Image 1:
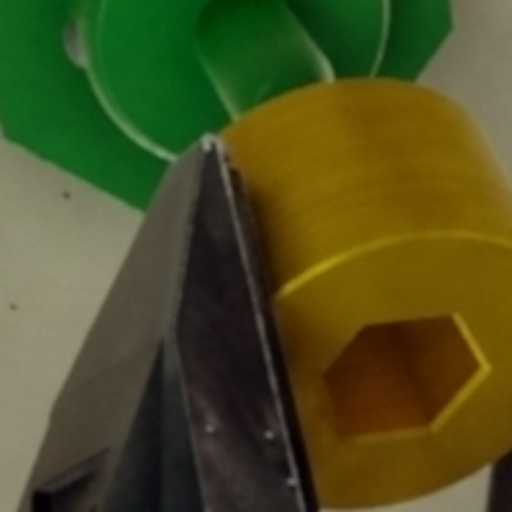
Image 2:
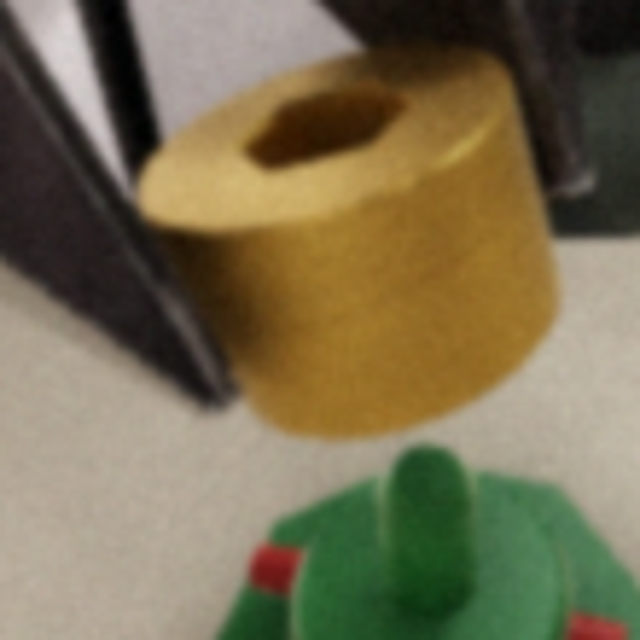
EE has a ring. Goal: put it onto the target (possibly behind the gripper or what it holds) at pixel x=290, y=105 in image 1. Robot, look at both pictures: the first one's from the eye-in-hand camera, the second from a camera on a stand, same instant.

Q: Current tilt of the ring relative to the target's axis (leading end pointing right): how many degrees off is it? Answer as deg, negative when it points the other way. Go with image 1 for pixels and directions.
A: -1

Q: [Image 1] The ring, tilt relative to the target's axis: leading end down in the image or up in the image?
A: Up

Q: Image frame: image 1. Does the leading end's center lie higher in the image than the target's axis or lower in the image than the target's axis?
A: Lower

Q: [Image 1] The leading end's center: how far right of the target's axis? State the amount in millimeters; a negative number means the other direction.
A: -1.0

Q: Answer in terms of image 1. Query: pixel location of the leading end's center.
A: [332, 218]

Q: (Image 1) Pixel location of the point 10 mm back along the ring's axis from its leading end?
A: [370, 310]

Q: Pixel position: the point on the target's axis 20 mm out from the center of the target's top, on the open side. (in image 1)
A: [357, 209]

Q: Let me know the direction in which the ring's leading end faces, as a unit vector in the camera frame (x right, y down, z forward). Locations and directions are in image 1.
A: [-0.29, -0.59, 0.75]

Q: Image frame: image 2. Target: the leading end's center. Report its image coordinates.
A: [397, 317]

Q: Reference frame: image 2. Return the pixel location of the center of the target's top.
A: [425, 470]

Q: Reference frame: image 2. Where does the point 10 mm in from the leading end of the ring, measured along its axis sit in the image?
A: [356, 209]

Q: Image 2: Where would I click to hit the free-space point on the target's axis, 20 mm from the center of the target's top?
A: [416, 298]

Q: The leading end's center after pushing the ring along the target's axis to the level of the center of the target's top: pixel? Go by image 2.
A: [408, 454]

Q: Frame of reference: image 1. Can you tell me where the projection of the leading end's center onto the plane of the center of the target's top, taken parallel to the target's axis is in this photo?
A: [279, 131]
